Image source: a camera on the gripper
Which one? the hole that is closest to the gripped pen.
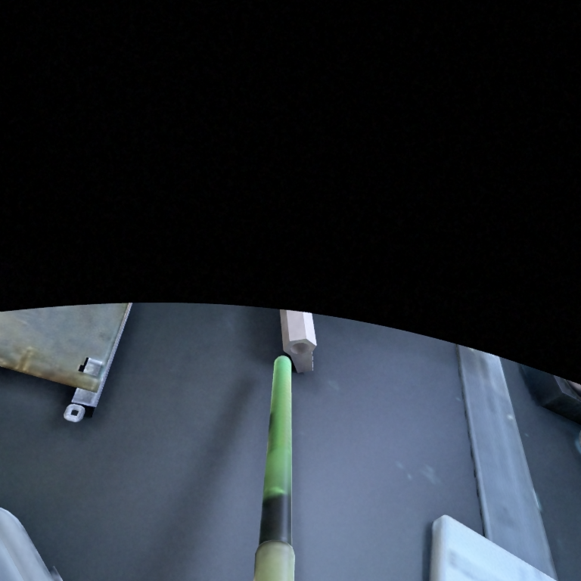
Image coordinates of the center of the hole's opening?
(300, 348)
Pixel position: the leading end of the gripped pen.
(282, 360)
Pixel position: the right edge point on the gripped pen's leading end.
(290, 360)
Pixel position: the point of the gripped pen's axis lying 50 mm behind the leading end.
(279, 442)
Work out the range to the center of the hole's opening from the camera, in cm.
21.6 cm
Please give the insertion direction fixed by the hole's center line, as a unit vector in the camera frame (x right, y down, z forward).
[-0.08, -0.71, 0.70]
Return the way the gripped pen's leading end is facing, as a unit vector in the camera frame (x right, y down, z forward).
[0.01, -0.47, 0.88]
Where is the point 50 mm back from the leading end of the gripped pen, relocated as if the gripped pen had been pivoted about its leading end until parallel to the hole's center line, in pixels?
(291, 464)
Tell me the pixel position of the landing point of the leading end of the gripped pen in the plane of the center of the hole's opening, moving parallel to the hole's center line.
(281, 348)
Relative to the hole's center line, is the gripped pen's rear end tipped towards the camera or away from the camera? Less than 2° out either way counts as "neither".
towards
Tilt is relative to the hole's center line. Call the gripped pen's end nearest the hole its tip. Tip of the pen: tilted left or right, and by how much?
Right by 4°
